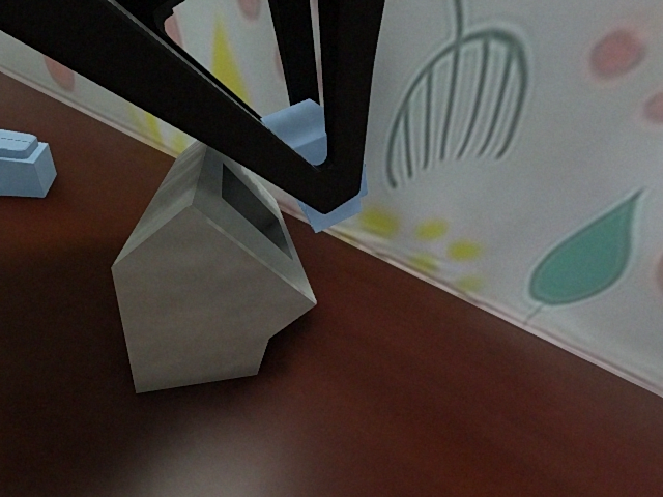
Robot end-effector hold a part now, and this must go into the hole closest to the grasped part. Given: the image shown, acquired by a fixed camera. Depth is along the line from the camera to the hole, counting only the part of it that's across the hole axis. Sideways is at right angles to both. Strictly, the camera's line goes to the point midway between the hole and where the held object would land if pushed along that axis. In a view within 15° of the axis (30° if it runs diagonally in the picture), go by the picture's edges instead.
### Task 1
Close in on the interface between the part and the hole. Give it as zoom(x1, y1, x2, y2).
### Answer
zoom(150, 80, 370, 300)
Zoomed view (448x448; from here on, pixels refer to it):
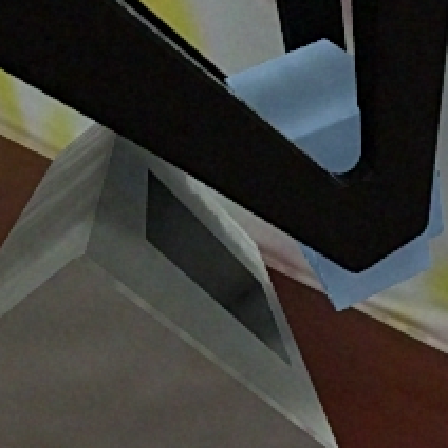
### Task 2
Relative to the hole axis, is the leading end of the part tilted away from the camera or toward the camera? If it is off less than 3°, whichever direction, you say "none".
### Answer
toward
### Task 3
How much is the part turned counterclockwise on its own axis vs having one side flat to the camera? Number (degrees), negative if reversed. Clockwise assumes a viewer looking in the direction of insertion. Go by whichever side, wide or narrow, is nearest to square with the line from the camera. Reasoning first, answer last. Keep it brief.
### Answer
Across its leading end, its midline runs from (243,107) to (310,265)
Square to the camera, that would run from (238,104) to (319,279)
So it's rolled about 29° counterclockwise
=> 29
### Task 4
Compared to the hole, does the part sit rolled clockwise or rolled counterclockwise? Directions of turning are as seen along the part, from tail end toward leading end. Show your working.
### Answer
Across its leading end, its midline runs from (243,107) to (310,265)
Matched to the hole, that would run from (241,103) to (313,270)
So it's rolled about 8° counterclockwise
=> counterclockwise
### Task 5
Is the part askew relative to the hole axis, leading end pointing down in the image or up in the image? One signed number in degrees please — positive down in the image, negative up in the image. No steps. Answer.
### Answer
-13
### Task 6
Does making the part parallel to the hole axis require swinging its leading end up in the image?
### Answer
no
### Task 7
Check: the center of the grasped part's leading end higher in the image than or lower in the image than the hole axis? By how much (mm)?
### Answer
higher, 2.7 mm
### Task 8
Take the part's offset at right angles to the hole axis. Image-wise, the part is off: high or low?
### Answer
High
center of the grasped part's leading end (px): (281,198)
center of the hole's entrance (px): (219,267)
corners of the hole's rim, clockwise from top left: (148,167), (261,282), (293,369), (145,239)
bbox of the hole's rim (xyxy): [145, 167, 293, 369]
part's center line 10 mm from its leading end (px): (333,175)
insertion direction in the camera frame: [-0.80, 0.59, 0.08]
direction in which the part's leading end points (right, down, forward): [-0.89, 0.44, -0.11]
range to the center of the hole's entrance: 8.8 cm
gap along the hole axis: 16.7 mm
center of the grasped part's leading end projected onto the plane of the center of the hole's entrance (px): (208,255)
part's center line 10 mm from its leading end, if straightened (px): (327,162)
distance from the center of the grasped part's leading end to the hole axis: 2.9 mm
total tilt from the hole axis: 15°
